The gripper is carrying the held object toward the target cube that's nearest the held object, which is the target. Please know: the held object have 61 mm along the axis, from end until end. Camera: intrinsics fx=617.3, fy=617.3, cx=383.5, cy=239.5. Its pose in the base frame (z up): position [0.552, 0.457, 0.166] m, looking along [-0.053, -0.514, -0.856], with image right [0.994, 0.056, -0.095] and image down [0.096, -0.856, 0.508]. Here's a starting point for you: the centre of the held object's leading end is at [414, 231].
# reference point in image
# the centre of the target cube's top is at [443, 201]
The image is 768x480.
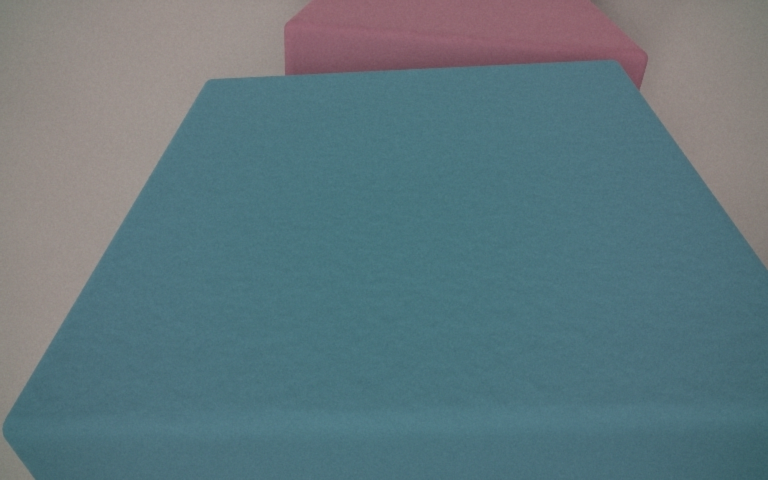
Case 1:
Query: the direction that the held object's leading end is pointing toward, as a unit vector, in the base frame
[-0.08, 0.12, -0.99]

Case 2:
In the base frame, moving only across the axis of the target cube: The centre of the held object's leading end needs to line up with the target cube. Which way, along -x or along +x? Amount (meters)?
+x, 0.0050 m

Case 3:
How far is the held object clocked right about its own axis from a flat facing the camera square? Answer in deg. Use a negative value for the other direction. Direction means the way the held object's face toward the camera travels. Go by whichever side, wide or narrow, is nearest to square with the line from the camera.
-0.2

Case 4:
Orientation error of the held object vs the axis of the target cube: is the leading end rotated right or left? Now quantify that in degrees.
Left, 4.4°

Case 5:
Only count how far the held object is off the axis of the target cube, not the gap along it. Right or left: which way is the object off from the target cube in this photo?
It's off to the left.

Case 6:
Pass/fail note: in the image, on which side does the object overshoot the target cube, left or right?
Left

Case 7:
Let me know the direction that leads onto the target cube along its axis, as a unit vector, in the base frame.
[0.00, 0.00, -1.00]

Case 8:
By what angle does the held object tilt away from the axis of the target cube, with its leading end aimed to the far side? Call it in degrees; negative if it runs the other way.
-7.3

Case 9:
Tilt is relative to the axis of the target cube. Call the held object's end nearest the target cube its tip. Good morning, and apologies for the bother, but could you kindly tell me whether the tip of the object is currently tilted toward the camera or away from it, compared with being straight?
Toward

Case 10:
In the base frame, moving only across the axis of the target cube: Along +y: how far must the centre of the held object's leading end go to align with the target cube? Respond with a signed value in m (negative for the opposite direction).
0.0006

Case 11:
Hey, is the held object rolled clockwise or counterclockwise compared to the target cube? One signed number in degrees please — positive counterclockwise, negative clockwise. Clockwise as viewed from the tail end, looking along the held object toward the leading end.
6.5
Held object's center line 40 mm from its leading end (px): [420, 427]
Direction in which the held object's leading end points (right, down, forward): [0.02, -0.62, 0.79]
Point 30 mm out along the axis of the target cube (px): [441, 294]
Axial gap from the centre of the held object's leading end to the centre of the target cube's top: 0.0113 m
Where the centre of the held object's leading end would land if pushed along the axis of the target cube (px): [417, 201]
